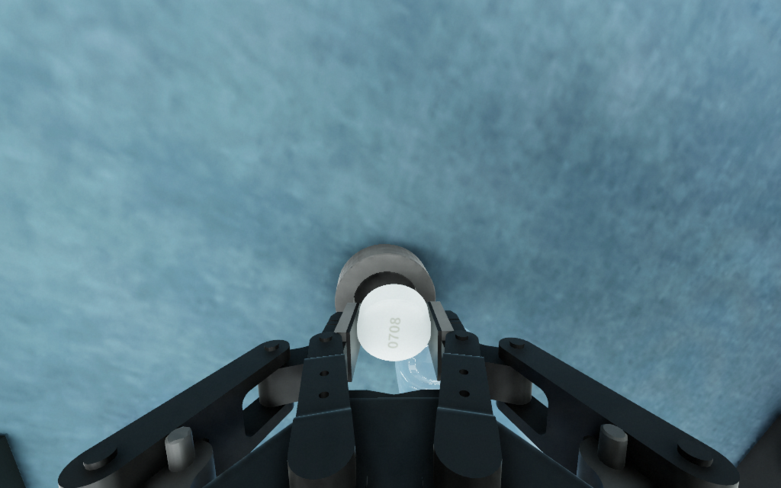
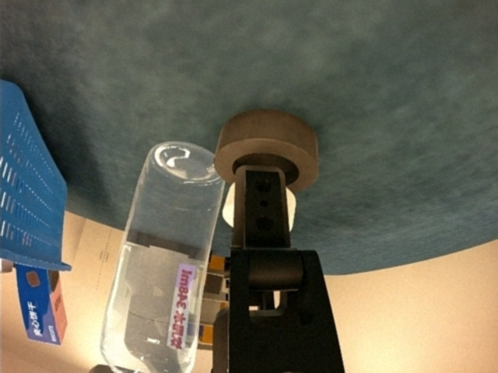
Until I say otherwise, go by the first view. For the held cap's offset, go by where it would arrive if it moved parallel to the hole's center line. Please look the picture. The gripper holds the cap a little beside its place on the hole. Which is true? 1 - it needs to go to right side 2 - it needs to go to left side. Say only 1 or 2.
2
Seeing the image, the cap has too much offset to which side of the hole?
The right
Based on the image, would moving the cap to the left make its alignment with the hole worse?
No
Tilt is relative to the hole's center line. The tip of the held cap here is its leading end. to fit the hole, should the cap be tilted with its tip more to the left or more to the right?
left
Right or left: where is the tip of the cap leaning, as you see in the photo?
right
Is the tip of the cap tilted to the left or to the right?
The tip is tilted to the right.
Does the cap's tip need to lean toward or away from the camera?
It needs to lean away from the camera.
